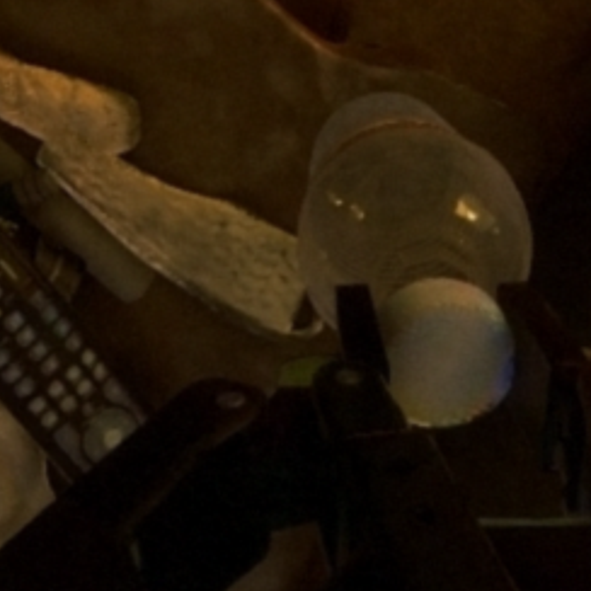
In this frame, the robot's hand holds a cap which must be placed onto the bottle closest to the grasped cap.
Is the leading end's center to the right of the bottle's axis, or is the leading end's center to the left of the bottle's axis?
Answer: left

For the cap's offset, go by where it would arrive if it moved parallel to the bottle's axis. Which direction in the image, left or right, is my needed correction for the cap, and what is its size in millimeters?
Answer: Right, 1.9 mm

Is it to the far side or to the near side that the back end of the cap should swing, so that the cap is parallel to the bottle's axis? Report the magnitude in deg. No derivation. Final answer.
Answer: 9° to the near side

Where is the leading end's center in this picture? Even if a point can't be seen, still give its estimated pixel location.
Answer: (435, 341)

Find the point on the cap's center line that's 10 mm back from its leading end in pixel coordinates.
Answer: (444, 367)

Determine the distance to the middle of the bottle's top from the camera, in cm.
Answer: 19.2 cm

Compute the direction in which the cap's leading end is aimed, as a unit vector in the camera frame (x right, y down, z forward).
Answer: [0.00, -0.40, 0.92]

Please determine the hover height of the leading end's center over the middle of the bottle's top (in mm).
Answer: 20.0

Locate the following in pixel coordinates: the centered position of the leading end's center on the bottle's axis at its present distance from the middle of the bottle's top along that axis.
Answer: (443, 335)

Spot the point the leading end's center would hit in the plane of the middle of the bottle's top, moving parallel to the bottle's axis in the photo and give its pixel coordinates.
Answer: (424, 307)
